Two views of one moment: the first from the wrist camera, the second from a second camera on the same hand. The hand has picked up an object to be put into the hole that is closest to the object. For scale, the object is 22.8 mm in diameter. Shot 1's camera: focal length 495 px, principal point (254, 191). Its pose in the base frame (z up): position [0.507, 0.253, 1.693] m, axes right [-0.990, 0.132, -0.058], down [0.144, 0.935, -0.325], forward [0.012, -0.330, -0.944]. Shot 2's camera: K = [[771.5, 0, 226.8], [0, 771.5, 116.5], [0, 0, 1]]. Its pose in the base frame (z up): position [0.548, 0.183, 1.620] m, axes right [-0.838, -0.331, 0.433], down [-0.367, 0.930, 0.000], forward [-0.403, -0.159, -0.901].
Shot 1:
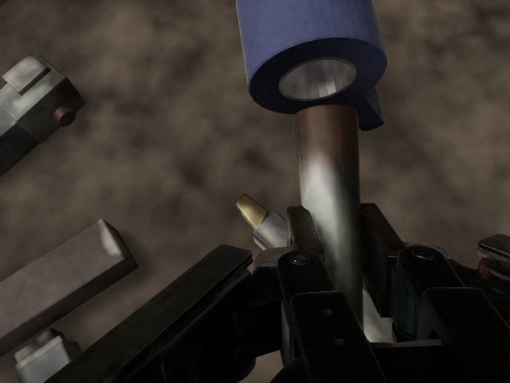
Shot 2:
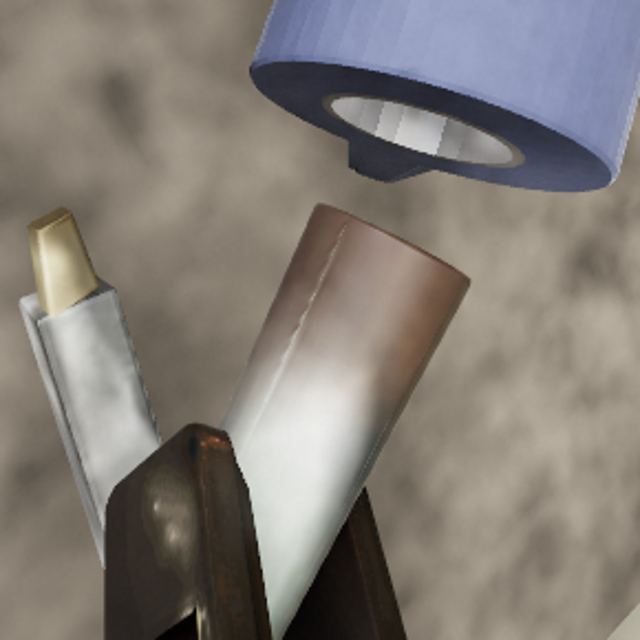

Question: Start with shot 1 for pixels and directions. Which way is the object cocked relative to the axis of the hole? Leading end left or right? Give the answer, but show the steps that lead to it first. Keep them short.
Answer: Leading end at (324, 116)
50 mm back along its center line: (334, 260)
If it were straight, that would be at (353, 256)
The difference has a component of 19.5 px left
At about 3.15 px/mm, that's 19.5 / 3.15 = 6.2 mm
Its back end leans asin(6.2 / 50) = 7° that way, so its leading end points right
Answer: right
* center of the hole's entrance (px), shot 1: (317, 80)
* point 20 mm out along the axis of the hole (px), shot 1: (327, 130)
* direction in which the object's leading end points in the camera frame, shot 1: [-0.03, -0.97, 0.23]
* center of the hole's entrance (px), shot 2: (419, 132)
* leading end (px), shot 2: (392, 240)
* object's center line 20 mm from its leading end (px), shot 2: (325, 376)
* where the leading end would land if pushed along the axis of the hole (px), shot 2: (426, 132)
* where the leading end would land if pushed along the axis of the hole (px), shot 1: (317, 78)
